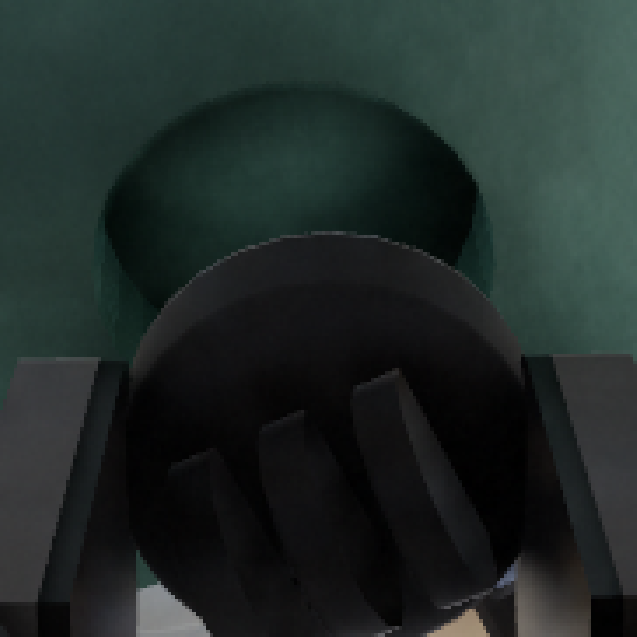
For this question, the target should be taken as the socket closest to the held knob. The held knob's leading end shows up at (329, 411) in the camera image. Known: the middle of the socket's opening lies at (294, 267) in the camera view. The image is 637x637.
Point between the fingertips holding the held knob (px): (326, 543)
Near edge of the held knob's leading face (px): (316, 226)
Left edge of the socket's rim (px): (92, 282)
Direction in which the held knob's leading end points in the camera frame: [-0.01, -0.38, 0.92]
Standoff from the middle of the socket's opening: 10.6 mm
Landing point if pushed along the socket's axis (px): (322, 333)
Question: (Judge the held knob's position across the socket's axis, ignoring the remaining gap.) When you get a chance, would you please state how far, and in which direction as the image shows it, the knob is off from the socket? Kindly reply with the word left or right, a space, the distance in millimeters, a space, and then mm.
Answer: right 1.6 mm
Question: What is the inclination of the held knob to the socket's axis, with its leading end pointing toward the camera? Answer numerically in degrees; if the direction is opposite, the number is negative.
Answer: 0
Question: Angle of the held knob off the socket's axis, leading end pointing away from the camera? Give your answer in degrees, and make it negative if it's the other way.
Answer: 0
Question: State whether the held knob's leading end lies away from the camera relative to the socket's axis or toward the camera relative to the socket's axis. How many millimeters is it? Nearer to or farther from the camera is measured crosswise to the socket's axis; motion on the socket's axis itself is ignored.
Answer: 5.3 mm away
